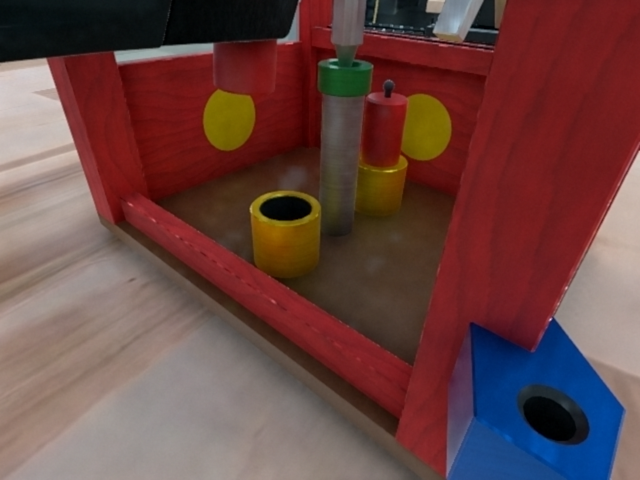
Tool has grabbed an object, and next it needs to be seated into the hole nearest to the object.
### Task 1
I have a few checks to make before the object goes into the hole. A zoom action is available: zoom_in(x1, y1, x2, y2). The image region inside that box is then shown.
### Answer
zoom_in(100, 0, 370, 270)
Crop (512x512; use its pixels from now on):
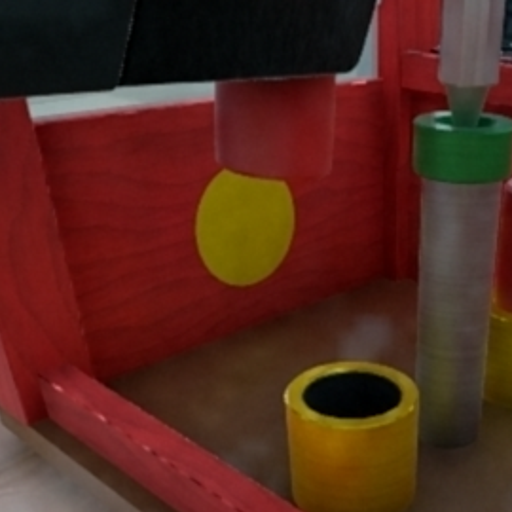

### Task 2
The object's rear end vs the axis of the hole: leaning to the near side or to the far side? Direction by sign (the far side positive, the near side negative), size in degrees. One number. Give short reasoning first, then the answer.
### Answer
Lower end at [274, 169]
10 mm back along its center line: [275, 80]
If it were straight, that would be at [267, 80]
The difference has a component of 0.6 px to the far side
At about 1.33 px/mm, that's 0.6 / 1.33 = 0.5 mm
Its rear end leans asin(0.5 / 10) = 3° that way, so its lower end points to the near side
Final answer: +3

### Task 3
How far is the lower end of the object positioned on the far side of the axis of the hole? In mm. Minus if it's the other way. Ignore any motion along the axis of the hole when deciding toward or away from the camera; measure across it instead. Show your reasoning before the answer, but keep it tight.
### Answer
Lower end at [274, 169], hole at [352, 391]
Gap along the axis ≈ 32.3 mm
Pushed straight in, it lands at [291, 396]
Its miss has a component of 2.7 px to the near side
Scale that way ≈ 3.32 px/mm
Offset = 2.7 / 3.32 = 0.8 mm
Final answer: -0.8

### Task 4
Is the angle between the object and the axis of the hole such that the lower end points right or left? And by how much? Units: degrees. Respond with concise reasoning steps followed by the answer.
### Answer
Lower end at [274, 169]
10 mm back along its center line: [275, 80]
If it were straight, that would be at [267, 80]
The difference has a component of 7.9 px right
At about 8.71 px/mm, that's 7.9 / 8.71 = 0.9 mm
Its rear end leans asin(0.9 / 10) = 5° that way, so its lower end points left
Final answer: Left, 5°

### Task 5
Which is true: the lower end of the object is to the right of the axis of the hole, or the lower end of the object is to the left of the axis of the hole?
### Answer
Left

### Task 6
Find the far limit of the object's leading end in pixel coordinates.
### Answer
[275, 159]

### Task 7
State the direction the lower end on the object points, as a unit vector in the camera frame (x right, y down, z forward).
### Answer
[-0.11, 0.85, 0.51]

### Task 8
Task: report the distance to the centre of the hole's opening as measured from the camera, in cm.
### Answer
11.3 cm
